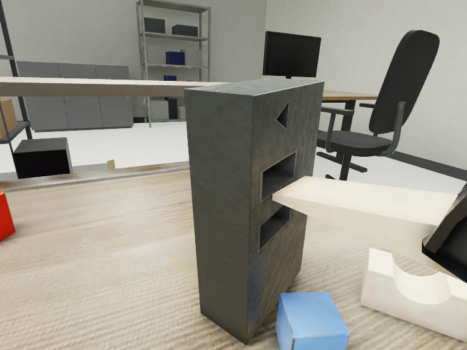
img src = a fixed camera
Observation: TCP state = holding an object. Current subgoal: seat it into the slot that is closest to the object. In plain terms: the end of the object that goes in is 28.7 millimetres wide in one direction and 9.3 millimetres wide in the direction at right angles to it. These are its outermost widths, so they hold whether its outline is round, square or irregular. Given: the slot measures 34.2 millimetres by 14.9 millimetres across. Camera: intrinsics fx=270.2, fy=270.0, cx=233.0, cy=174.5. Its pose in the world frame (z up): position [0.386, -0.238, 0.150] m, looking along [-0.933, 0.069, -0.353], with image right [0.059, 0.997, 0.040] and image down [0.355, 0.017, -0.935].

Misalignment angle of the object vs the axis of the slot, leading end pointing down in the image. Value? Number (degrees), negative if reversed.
2
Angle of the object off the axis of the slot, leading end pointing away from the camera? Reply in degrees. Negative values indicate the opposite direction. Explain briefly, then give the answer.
If it were straight, the object would be seen about 69° from end-on
It's seen about 58° from end-on
Its tail end leans 69 - 58 = 11° towards the camera, so its leading end points away from the camera
Final answer: 11
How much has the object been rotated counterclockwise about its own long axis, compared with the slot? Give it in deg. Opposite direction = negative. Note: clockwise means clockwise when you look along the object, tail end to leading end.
-1
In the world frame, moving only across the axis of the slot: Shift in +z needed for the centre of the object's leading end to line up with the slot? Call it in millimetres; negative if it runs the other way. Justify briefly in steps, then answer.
Move down in the image ≈ -4.9 mm, along [0.30, -0.25, -0.92]
Move away from the camera ≈ -3.4 mm, along [-0.70, 0.59, -0.39]
z: -4.9 × -0.92 + -3.4 × -0.39 = 5.8 mm
Final answer: 5.8
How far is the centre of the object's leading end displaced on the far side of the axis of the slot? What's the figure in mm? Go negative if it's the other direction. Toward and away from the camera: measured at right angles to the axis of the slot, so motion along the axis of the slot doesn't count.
3.4
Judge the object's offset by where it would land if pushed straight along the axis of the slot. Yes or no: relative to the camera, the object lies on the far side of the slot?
Yes
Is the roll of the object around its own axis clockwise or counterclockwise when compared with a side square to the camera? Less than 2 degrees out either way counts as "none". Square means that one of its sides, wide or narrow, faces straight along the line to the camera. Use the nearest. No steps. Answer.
Counterclockwise
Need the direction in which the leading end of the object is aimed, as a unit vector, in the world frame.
[-0.76, -0.65, -0.10]
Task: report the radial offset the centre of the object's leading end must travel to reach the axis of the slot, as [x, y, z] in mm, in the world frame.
[1.0, -0.8, 5.9]
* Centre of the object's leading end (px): [288, 187]
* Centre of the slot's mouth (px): [279, 174]
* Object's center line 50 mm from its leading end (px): [399, 215]
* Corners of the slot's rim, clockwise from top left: [262, 171], [295, 151], [293, 176], [261, 200]
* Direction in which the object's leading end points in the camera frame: [-0.69, -0.18, 0.70]
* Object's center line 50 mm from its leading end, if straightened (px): [401, 219]
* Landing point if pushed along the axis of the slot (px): [279, 184]
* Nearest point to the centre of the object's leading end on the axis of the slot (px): [289, 176]
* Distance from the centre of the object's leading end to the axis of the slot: 6.0 mm
